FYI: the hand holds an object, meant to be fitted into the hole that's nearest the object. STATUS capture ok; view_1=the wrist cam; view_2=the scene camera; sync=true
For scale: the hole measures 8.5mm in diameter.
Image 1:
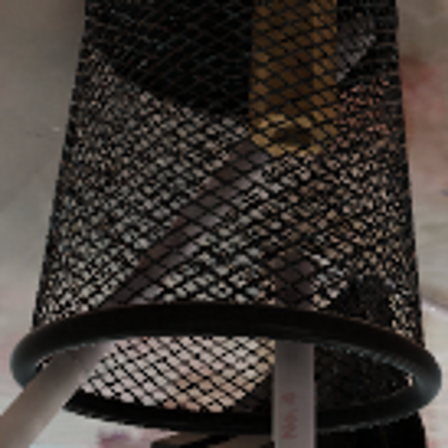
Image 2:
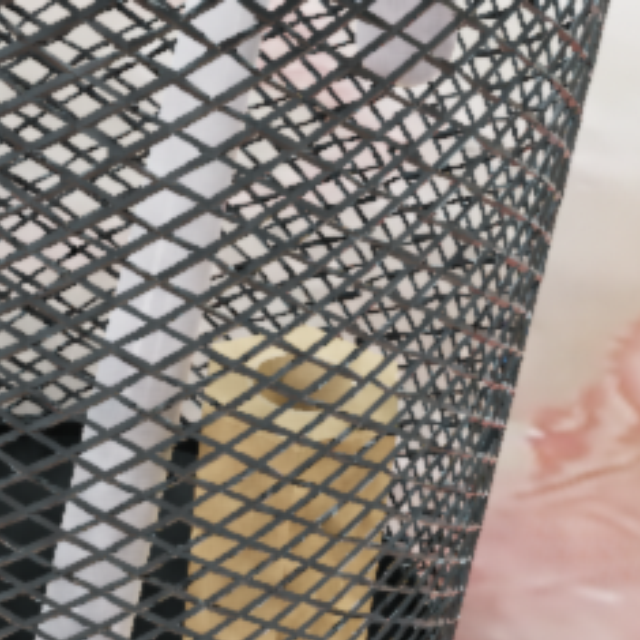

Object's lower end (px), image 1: (293, 250)
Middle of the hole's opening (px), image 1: (292, 135)
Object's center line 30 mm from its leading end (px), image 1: (294, 409)
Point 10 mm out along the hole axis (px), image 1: (292, 178)
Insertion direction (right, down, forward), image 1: [0.03, -0.93, 0.37]
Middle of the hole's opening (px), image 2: (303, 382)
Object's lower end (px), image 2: (404, 82)
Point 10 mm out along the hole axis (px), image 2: (315, 278)
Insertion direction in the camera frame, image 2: [-0.08, 0.79, 0.61]
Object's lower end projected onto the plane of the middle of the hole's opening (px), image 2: (361, 393)
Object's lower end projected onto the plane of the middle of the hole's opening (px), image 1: (294, 123)

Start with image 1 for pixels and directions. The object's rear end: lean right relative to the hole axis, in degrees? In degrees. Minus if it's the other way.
+1

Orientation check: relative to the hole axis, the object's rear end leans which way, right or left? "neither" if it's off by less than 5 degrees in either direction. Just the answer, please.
neither

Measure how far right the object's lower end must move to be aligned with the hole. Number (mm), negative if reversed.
-0.4

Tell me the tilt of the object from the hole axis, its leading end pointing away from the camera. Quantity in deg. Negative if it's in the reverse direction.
-6

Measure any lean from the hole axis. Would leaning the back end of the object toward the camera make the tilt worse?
No

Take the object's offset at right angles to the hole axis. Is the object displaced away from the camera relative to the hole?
No
